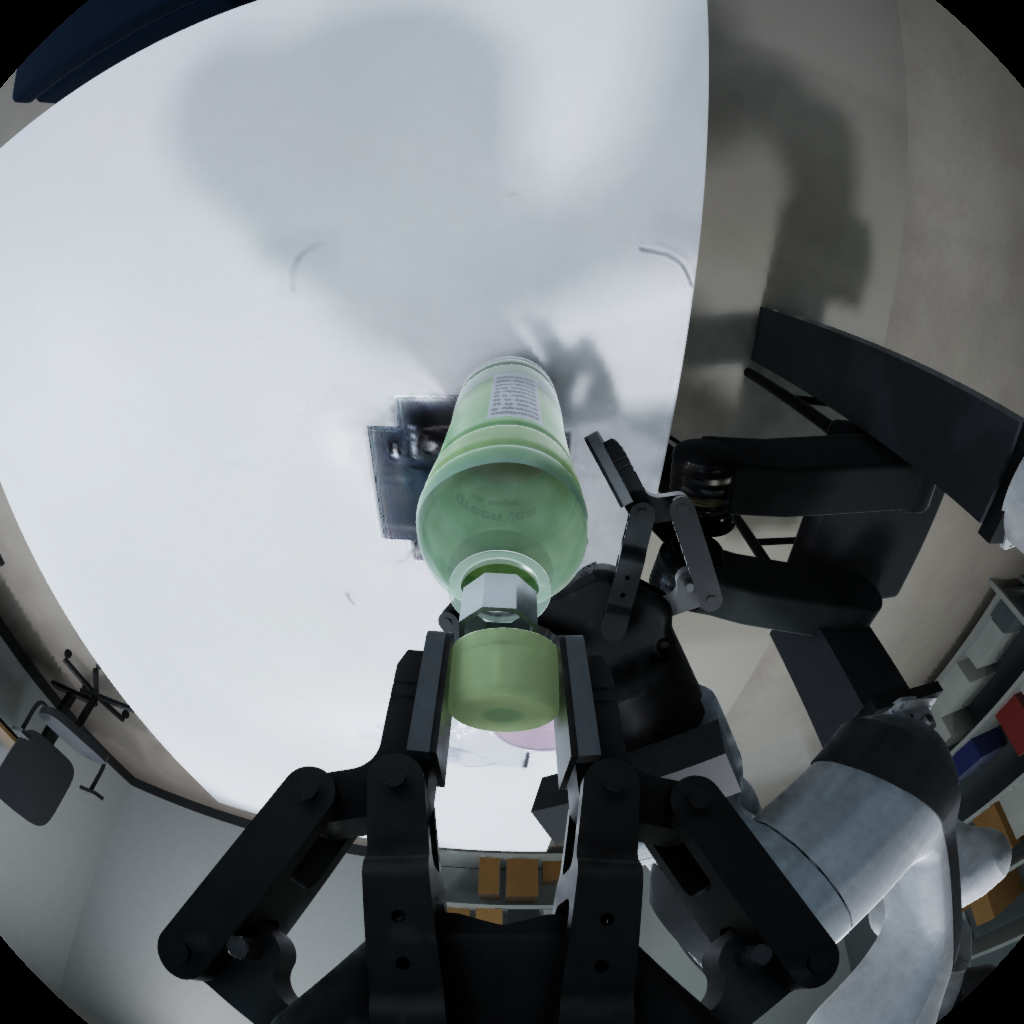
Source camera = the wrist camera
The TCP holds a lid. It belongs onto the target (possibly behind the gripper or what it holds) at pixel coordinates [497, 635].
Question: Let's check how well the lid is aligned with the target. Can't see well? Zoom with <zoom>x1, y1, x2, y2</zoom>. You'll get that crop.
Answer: <zoom>400, 560, 600, 760</zoom>
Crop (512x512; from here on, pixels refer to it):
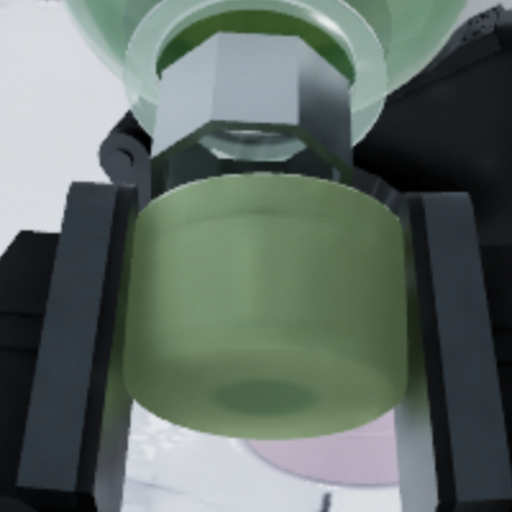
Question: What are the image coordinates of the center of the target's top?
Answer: (250, 193)
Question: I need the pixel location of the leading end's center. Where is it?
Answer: (268, 244)
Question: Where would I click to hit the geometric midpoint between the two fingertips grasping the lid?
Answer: (267, 287)
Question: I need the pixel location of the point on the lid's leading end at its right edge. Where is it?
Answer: (403, 246)
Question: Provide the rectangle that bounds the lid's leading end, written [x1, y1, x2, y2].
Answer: [132, 173, 404, 302]
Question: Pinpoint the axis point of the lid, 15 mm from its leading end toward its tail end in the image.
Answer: (265, 371)
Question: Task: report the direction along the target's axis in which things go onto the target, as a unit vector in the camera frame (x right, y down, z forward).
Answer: [0.01, -0.53, 0.85]
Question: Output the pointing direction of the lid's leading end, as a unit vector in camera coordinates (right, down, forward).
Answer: [0.01, -0.69, 0.73]
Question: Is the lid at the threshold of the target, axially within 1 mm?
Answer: no
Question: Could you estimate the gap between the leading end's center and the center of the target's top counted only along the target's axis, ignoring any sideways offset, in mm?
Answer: 7.4 mm
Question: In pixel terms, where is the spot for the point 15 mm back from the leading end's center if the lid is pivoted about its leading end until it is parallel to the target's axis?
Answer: (265, 357)
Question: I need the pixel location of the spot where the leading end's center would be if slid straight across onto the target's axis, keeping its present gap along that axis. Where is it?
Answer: (247, 243)
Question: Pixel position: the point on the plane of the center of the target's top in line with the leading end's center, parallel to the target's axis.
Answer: (269, 193)
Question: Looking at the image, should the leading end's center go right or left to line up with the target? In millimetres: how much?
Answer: left, 2.2 mm
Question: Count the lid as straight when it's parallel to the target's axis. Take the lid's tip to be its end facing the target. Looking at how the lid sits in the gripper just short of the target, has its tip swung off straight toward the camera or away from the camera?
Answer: Its tip has swung 12° toward the camera.
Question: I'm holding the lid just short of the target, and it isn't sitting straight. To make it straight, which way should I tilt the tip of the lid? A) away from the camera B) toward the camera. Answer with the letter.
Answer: A
